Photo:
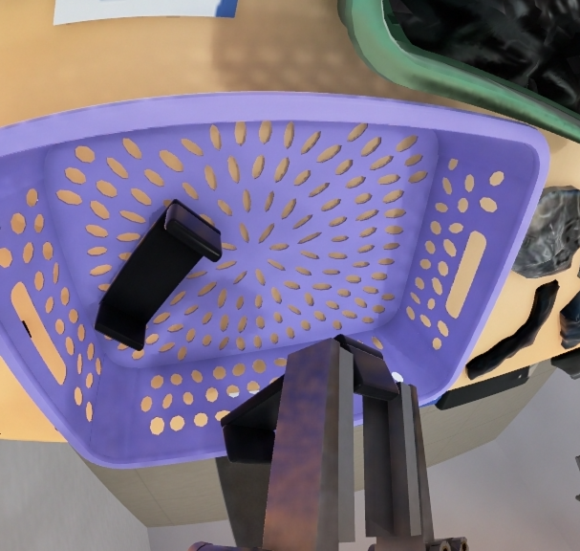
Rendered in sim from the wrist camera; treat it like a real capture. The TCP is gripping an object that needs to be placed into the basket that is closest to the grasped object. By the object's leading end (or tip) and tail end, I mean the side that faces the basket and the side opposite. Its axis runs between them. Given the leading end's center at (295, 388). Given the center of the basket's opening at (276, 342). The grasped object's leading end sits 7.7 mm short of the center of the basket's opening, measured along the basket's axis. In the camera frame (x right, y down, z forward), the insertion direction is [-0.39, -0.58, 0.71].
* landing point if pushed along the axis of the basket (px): (290, 375)
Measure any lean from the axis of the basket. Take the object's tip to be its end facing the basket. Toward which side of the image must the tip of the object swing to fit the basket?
Left
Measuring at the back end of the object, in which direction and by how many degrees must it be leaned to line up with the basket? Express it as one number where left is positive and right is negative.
-2°
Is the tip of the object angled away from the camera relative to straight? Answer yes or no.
no
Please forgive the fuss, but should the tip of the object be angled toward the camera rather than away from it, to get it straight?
No
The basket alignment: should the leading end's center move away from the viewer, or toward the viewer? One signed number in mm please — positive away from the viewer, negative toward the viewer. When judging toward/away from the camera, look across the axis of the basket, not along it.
-24
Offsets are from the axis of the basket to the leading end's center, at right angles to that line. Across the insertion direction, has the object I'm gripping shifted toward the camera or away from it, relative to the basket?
It has shifted away from the camera.
